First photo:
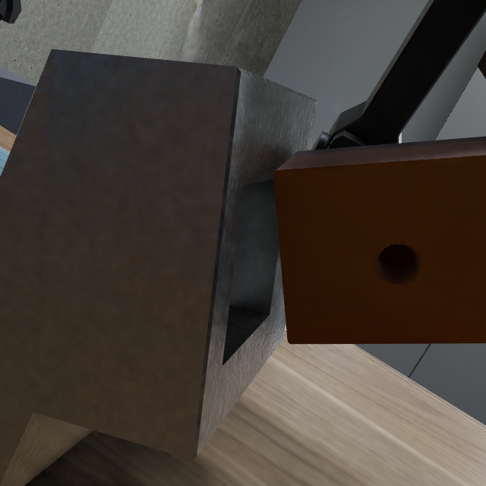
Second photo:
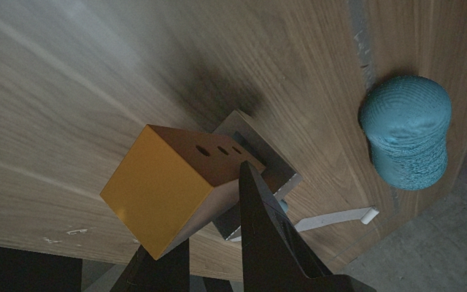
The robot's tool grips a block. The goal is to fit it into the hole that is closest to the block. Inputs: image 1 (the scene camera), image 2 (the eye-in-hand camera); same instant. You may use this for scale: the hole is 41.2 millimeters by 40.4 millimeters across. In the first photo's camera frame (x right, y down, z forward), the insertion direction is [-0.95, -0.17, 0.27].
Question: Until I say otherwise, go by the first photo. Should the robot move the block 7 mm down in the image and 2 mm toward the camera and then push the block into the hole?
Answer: No. Swing the block's tail end 13° down in the image and 3° toward the camera, pivoting on its leading end. Turn it 5° clockwise, as seen from its tail end. Then make that move, and slide it straight in.
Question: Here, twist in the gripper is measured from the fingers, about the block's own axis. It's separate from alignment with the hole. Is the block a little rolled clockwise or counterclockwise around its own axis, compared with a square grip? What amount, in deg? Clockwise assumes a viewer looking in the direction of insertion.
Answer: 25° counterclockwise
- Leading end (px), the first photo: (291,238)
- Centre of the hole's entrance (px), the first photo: (259,260)
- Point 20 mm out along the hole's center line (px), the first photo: (339,275)
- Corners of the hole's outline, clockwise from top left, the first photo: (244,185), (288,175), (269,314), (222,366)
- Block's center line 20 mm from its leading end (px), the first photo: (373,234)
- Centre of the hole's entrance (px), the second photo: (234,162)
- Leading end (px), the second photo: (232,170)
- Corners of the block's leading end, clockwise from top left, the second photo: (229,136), (266,167), (235,204), (201,172)
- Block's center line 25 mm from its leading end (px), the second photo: (221,173)
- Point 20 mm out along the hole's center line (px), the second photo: (224,158)
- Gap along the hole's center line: 7 mm
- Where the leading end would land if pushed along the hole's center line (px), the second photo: (235,171)
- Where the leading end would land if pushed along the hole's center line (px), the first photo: (266,234)
